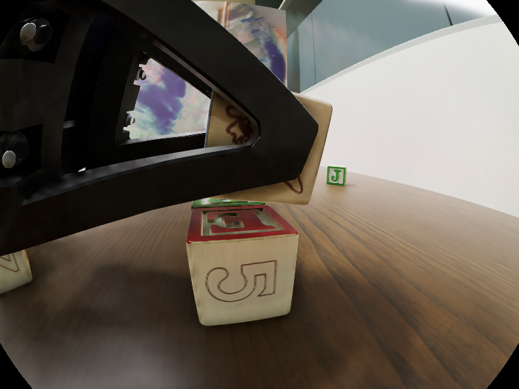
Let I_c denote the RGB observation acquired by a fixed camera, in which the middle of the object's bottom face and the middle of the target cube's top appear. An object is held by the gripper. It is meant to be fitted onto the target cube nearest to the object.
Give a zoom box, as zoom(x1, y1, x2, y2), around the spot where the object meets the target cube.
zoom(120, 90, 360, 330)
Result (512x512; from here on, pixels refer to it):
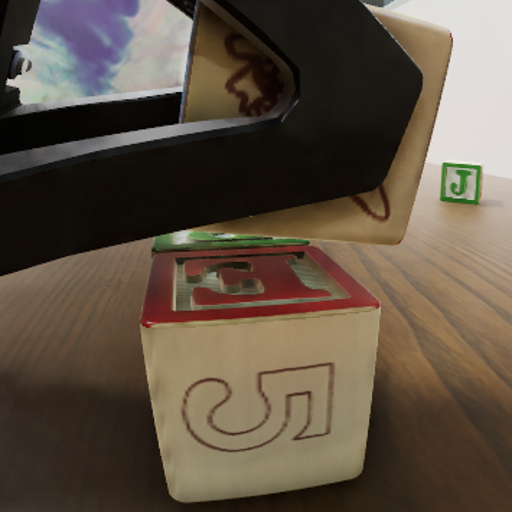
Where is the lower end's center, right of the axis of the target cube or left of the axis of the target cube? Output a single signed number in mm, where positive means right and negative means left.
+4
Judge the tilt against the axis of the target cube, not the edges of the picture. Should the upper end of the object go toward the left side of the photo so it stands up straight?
Yes
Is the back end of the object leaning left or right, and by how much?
Right, 9°
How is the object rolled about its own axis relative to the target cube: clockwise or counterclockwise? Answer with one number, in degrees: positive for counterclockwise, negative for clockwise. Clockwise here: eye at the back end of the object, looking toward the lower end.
-1
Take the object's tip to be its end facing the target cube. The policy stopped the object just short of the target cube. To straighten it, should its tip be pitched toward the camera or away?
Its tip should be pitched toward the camera.
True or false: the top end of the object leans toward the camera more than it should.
True
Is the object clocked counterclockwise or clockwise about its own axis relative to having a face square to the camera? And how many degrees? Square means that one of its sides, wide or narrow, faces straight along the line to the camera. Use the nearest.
counterclockwise, 13°
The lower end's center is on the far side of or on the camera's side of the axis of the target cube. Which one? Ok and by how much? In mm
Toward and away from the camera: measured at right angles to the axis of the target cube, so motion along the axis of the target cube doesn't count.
far side, 5 mm
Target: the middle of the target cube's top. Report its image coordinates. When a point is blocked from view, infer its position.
(249, 274)
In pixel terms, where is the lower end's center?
(272, 201)
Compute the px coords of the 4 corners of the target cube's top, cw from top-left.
(151, 251), (317, 243), (390, 304), (135, 325)
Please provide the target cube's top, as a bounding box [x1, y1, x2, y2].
[135, 243, 390, 325]
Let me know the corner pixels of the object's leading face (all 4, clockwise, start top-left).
(177, 164), (335, 180), (400, 251), (168, 236)
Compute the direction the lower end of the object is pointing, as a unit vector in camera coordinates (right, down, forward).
[-0.18, 0.91, 0.37]
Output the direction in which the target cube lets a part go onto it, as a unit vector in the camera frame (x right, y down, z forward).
[-0.02, 0.98, 0.22]
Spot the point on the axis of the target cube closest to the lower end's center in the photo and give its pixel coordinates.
(248, 207)
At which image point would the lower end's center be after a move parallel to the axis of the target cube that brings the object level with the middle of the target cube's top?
(272, 263)
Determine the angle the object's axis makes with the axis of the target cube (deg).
14°
